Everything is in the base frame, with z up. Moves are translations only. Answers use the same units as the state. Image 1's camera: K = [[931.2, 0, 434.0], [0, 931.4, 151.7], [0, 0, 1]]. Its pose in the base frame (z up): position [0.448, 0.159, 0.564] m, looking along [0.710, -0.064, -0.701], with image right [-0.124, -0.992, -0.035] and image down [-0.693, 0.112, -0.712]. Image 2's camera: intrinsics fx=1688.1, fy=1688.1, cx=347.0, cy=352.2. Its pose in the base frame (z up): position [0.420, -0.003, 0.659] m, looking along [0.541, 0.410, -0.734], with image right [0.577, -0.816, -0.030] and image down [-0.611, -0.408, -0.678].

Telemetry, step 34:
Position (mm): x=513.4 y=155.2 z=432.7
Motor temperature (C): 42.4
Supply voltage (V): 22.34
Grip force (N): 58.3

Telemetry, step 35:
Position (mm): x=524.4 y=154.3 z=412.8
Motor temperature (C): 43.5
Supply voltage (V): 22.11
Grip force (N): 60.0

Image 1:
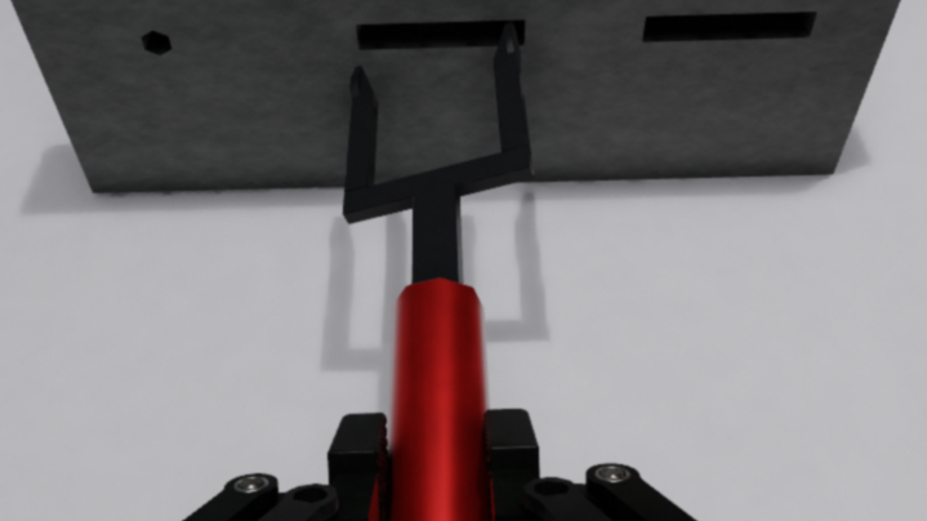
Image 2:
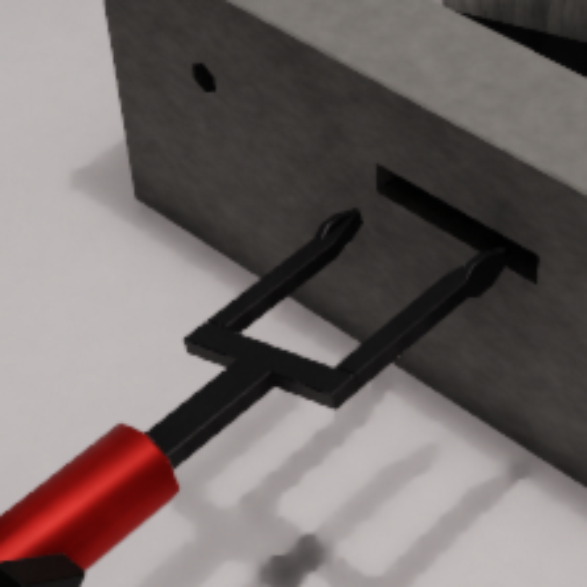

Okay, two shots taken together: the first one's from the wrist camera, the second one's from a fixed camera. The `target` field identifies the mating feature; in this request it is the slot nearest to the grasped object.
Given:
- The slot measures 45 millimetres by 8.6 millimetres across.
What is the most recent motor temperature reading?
43.5 C
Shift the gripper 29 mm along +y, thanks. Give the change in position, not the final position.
x=0.0 y=29.0 z=0.0
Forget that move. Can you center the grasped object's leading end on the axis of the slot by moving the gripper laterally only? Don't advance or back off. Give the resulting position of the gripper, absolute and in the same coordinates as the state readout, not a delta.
x=524.2 y=152.5 z=412.6
